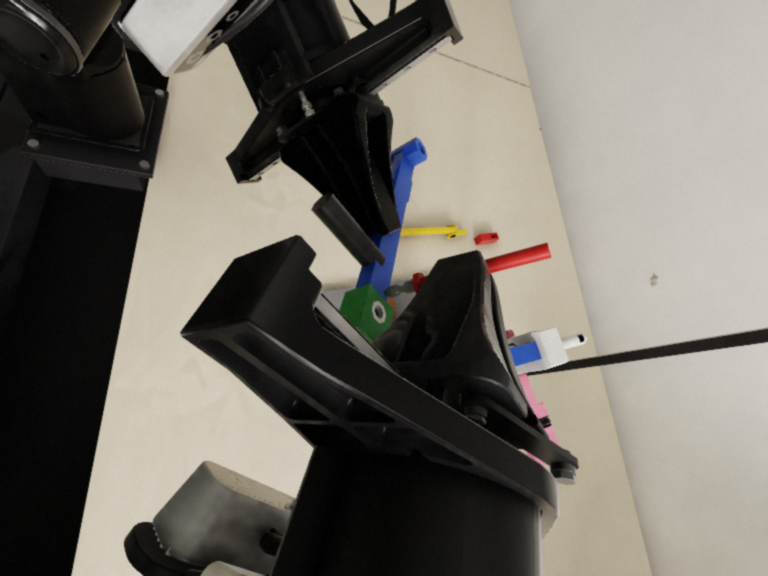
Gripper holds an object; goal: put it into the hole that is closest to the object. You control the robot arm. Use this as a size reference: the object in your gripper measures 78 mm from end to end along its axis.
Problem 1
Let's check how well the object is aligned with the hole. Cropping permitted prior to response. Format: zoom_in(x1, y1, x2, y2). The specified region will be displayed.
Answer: zoom_in(340, 260, 440, 360)
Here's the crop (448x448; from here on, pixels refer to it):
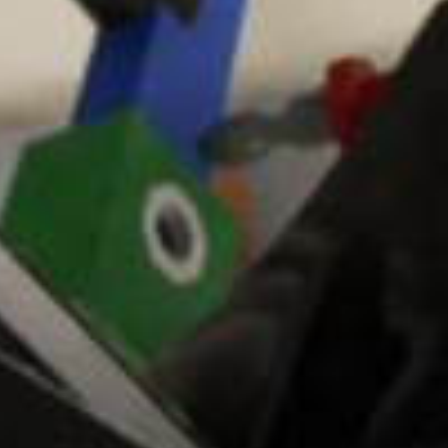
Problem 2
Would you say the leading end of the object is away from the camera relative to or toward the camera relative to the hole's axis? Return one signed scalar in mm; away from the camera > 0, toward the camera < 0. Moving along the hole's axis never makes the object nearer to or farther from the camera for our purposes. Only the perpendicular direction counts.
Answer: +5.5
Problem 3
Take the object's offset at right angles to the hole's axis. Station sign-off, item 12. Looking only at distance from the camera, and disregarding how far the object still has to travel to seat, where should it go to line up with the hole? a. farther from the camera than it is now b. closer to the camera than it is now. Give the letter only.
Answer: b
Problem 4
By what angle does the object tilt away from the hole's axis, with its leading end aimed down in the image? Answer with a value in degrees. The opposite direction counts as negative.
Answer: -2
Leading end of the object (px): (202, 150)
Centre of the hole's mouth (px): (174, 233)
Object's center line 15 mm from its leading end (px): (318, 119)
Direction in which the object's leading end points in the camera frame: [-0.84, 0.23, 0.49]
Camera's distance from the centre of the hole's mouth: 17.5 cm
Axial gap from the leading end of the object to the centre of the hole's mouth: 3.2 mm
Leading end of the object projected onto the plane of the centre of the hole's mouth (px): (180, 157)
